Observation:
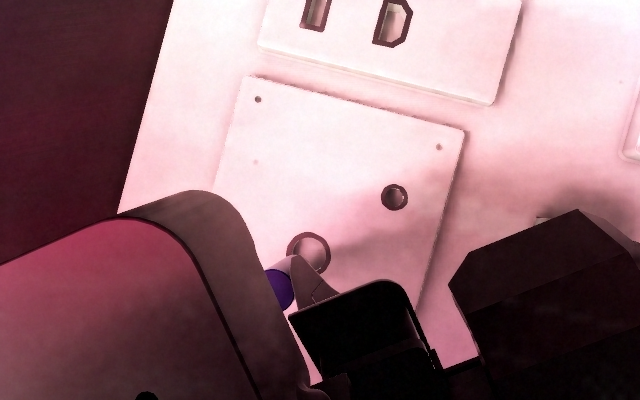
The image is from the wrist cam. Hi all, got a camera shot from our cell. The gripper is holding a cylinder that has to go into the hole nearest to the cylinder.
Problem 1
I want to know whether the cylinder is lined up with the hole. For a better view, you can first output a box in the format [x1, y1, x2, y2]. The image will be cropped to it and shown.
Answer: [240, 210, 350, 320]
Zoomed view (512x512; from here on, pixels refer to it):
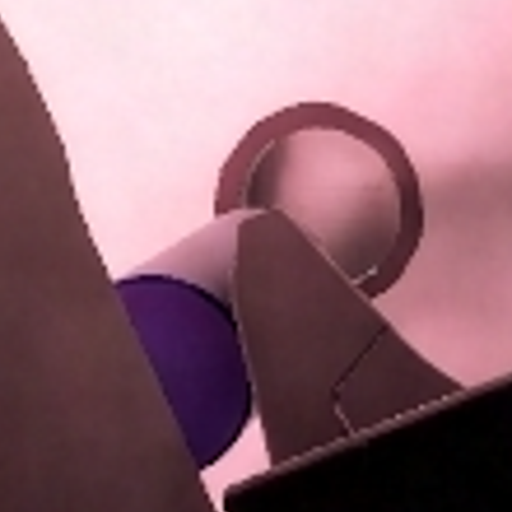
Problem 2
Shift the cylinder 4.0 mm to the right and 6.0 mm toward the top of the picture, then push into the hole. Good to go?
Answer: Yes. It's already straight, so go ahead.
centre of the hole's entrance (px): x=318, y=210
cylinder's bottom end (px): x=256, y=290
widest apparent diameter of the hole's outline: 166 px
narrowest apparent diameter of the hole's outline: 161 px
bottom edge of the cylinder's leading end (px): x=256, y=373
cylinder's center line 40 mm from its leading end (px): x=173, y=357
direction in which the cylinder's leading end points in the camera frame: [0.12, 0.00, 0.99]
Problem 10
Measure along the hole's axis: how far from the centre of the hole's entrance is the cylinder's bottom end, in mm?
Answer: Can't tell exactly from nearly end-on: about 4 to 30 mm. A side view would help.
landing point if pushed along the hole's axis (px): x=280, y=268
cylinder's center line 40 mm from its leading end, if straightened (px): x=181, y=357
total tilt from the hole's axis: 1°
